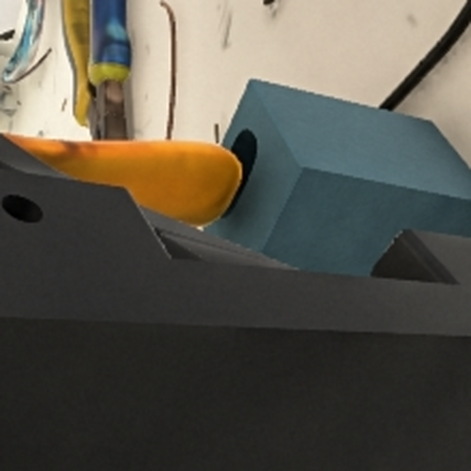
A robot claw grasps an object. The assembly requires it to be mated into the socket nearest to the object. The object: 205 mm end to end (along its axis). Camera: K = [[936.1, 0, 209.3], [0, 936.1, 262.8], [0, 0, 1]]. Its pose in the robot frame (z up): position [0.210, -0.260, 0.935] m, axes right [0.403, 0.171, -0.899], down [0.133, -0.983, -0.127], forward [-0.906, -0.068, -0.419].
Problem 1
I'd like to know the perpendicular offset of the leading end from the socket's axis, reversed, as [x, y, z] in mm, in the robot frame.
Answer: [-0.2, 3.2, 0.0]

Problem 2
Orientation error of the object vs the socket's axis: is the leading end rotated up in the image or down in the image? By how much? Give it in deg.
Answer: up, 4 deg

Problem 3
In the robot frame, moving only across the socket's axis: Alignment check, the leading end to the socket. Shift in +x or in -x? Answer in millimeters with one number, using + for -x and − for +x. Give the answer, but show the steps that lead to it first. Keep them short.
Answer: Move down in the image ≈ -3.2 mm, along [-0.02, -1.00, 0.00]
Move away from the camera ≈ 0.3 mm, along [-1.00, 0.02, 0.00]
x: -3.2 × -0.02 + 0.3 × -1.0 = -0.2 mm
Final answer: 0.2

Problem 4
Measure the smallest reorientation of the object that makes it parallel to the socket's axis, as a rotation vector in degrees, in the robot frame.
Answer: [-5, -18, 0]

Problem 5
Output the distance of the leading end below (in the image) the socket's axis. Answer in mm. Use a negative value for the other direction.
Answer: 3.2

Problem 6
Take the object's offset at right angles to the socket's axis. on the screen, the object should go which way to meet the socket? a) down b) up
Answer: b

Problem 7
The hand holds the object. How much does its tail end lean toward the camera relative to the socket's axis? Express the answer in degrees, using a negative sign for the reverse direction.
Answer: 18

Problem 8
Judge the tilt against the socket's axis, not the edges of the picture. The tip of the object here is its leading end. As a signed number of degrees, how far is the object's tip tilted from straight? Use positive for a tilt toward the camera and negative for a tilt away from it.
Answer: -18°

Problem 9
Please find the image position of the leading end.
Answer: (226, 188)

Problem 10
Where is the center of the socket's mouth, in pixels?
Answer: (234, 174)

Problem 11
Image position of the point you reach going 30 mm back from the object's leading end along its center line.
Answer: (105, 179)

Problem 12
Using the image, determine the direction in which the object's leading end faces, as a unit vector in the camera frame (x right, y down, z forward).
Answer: [0.75, 0.00, 0.67]

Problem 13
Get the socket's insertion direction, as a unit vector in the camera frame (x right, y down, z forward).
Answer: [0.90, 0.13, 0.42]

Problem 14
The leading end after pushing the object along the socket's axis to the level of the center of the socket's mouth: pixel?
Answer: (232, 189)

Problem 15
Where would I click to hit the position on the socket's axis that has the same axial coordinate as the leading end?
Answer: (228, 172)

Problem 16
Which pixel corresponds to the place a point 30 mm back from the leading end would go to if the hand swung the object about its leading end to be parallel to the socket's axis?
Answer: (85, 163)
